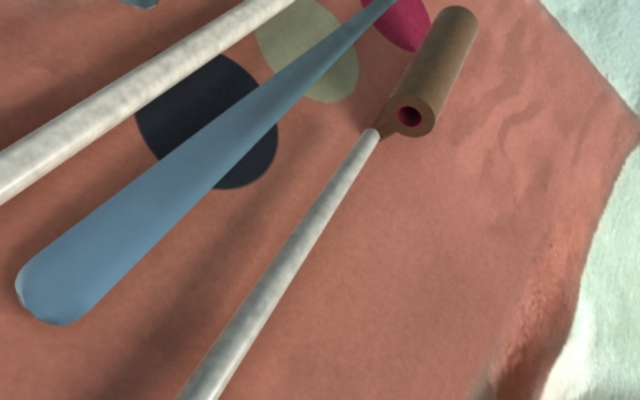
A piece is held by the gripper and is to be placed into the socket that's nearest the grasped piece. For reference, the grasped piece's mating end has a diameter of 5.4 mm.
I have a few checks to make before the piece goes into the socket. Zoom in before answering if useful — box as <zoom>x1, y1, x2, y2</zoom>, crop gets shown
<zoom>310, 90, 440, 220</zoom>
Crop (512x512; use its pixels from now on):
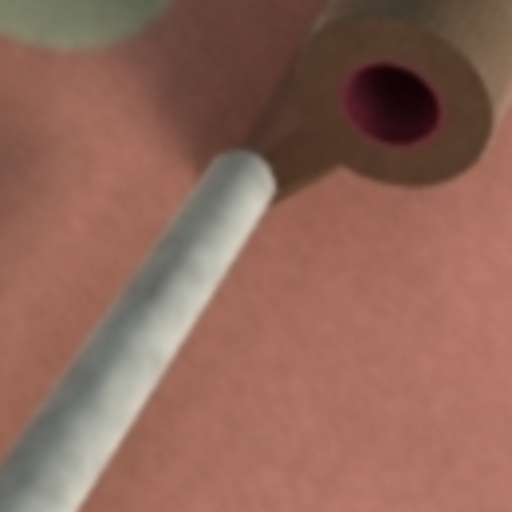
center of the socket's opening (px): (391, 105)
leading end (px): (247, 171)
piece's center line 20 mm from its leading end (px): (120, 362)
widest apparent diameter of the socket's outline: 98 px
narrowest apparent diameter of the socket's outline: 75 px
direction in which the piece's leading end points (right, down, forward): [0.45, -0.66, 0.60]
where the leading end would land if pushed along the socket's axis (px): (285, 105)
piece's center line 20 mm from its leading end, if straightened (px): (135, 370)

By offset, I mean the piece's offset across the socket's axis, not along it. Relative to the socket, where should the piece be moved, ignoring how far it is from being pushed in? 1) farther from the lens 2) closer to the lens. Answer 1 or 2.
2

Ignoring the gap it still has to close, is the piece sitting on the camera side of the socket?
No

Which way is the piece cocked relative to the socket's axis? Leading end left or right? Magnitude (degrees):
3 deg right

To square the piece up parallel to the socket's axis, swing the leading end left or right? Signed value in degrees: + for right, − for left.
-3

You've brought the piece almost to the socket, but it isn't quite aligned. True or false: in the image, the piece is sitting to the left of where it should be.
True

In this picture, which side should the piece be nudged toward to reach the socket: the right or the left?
It should be nudged toward the right.
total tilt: 3 deg
